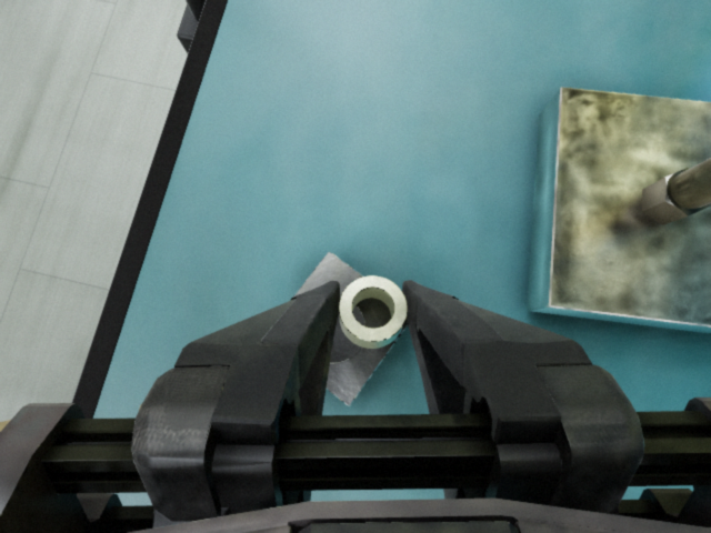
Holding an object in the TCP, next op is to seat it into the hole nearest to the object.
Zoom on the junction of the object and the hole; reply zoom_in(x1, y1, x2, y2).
zoom_in(250, 200, 510, 460)
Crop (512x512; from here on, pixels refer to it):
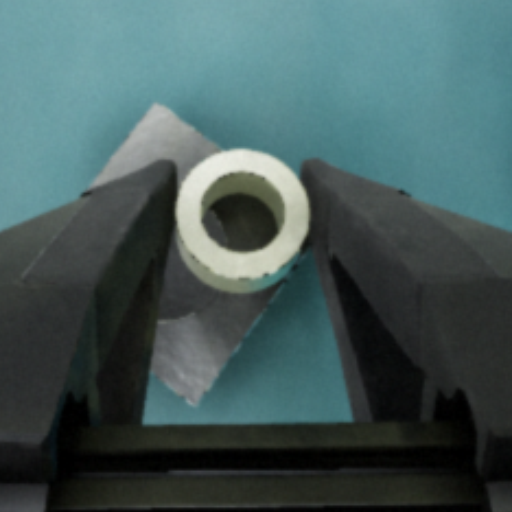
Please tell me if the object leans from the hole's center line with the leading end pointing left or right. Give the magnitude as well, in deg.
2.1 degrees left
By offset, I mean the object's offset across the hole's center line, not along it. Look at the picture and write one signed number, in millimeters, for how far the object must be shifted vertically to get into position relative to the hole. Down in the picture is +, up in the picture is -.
+4.5 mm
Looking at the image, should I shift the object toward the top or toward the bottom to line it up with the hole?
Shift it toward the bottom of the image.
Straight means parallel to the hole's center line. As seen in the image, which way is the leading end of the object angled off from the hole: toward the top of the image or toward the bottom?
bottom
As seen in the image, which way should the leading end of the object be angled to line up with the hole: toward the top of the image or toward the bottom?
top
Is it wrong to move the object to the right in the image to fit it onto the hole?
Yes
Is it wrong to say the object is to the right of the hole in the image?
No
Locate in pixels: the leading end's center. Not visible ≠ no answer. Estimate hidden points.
(239, 230)
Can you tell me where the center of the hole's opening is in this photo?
(161, 254)
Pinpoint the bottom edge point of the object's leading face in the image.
(240, 293)
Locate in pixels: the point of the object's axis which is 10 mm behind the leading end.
(242, 214)
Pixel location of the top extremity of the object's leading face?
(238, 170)
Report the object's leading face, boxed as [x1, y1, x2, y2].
[175, 170, 302, 293]
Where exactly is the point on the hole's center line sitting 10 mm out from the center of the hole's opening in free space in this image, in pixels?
(157, 252)
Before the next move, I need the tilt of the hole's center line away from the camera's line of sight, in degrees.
4.5
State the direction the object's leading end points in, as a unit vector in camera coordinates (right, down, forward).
[-0.02, 0.39, 0.92]
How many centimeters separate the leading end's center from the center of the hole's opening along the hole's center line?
Can't tell exactly from nearly end-on: roughly 0.00 to 0.90 cm. A side view would help.
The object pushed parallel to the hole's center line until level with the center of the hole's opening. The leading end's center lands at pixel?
(238, 231)
